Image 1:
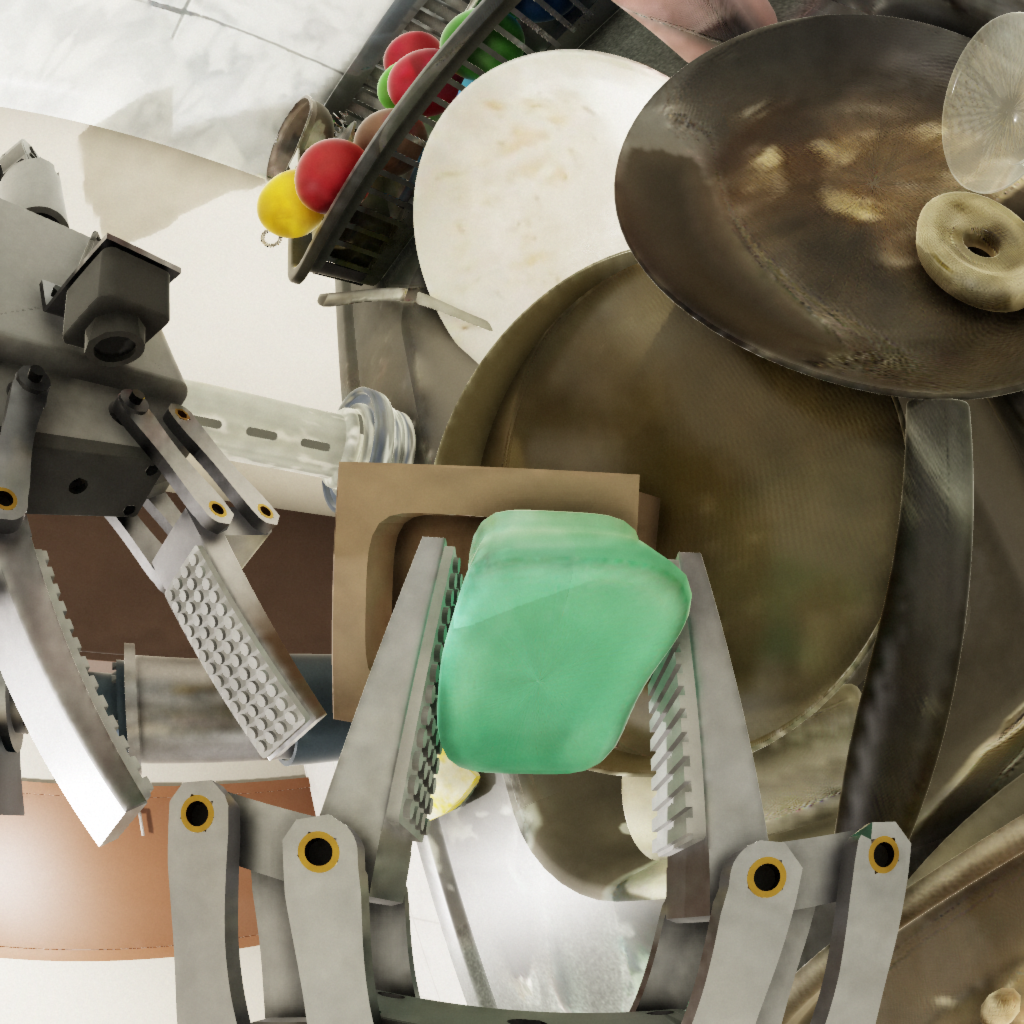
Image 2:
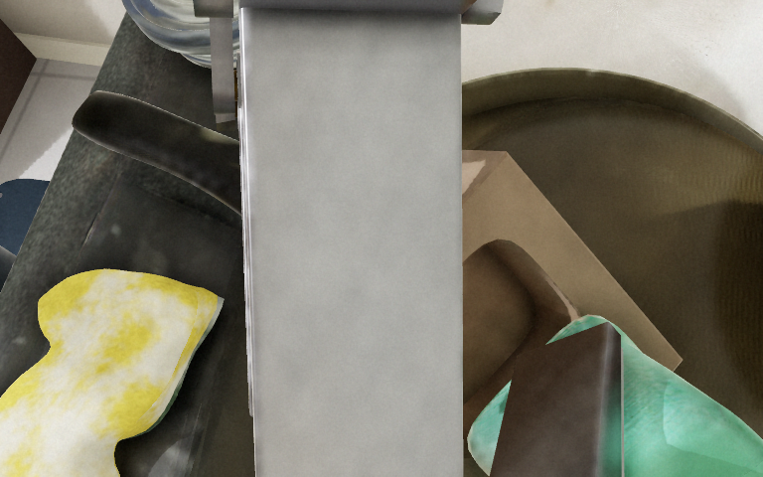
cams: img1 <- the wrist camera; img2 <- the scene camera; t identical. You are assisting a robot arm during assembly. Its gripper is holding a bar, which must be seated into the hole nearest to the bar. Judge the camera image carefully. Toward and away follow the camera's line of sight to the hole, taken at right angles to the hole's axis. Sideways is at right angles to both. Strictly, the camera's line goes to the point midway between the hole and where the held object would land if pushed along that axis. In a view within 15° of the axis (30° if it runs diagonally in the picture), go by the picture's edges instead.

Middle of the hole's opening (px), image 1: (442, 608)
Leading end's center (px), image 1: (552, 608)
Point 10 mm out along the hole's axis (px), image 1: (433, 615)
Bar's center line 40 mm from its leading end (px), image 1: (553, 674)
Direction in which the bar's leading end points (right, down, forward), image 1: [0.07, -0.09, 0.99]
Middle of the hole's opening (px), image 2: (486, 353)
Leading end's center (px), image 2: (569, 418)
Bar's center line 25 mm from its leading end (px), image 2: (631, 472)
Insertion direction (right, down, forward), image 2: [-0.34, -0.13, 0.93]
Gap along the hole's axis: 4 mm
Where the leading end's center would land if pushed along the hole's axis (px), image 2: (561, 412)
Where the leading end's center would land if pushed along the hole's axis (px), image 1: (552, 605)
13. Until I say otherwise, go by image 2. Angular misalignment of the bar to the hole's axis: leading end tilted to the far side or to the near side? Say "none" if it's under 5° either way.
none
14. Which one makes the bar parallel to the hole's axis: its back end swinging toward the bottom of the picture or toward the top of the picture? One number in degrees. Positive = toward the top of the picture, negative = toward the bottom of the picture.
7
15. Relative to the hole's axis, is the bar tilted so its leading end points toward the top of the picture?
Yes
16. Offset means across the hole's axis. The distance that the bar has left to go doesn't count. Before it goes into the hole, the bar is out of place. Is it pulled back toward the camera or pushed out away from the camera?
Pushed out
